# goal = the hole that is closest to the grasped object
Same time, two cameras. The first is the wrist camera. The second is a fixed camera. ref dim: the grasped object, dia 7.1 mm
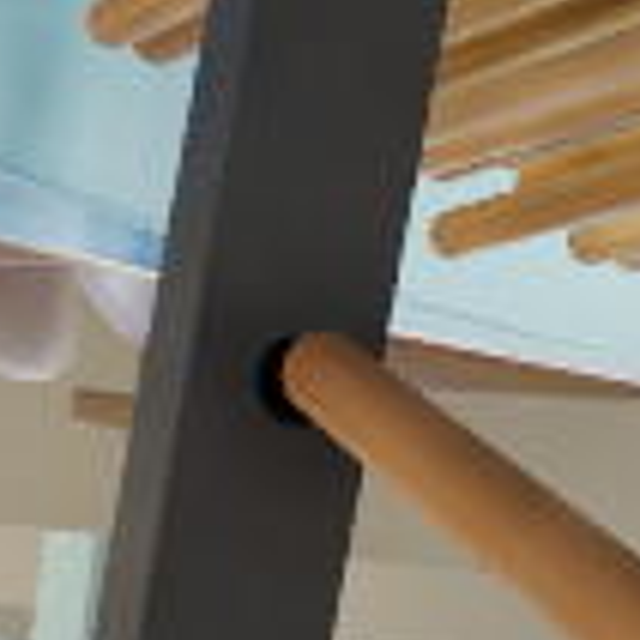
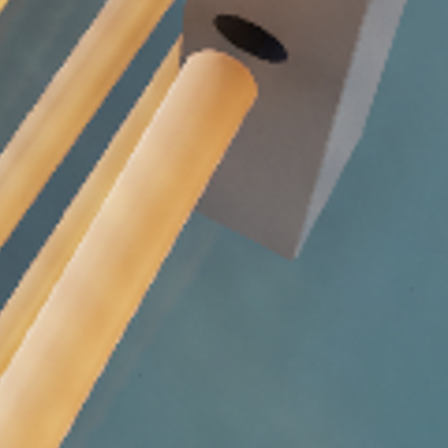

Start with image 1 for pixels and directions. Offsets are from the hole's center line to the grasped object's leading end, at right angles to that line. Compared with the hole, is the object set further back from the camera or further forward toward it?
Further back

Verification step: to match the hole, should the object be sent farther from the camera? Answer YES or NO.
NO

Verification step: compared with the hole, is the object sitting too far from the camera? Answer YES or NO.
YES

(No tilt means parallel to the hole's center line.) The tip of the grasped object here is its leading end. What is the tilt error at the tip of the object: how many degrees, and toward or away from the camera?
6° away from the camera

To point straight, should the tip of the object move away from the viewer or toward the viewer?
toward

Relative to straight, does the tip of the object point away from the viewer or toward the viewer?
away

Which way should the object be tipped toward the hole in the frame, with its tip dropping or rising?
dropping
